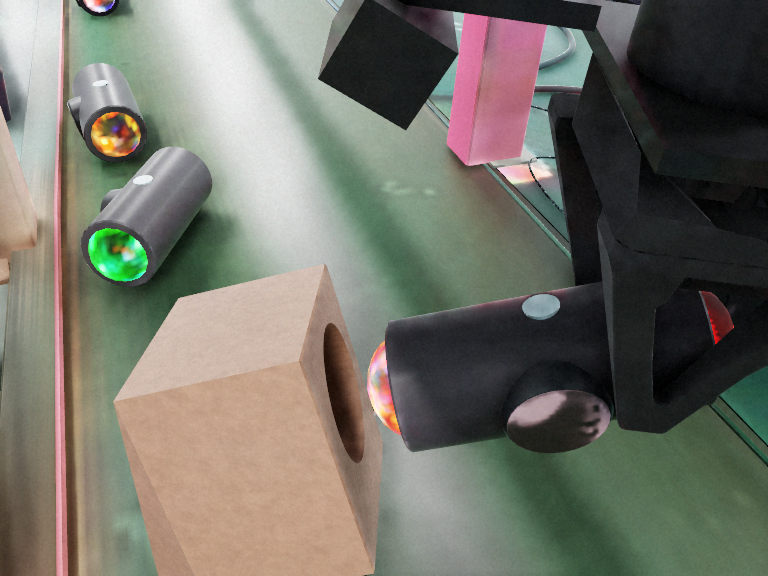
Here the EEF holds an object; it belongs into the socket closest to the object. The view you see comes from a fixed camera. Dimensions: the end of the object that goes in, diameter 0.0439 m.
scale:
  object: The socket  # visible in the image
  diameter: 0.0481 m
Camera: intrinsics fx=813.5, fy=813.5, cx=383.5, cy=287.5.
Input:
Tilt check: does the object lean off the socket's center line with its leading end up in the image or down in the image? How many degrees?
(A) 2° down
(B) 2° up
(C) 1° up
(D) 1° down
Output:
B
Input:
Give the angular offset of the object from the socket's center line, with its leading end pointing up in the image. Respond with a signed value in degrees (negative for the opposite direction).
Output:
2
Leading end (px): x=369, y=391
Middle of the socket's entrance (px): x=345, y=392
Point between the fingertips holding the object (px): x=619, y=372
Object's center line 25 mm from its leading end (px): x=442, y=378
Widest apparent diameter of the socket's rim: 143 px
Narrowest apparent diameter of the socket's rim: 30 px
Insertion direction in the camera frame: [-0.97, 0.22, 0.14]
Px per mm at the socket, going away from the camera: 0.6
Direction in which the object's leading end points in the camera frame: [-0.97, 0.19, 0.15]
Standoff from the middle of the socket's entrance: 0.0088 m
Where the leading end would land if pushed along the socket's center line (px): x=344, y=396
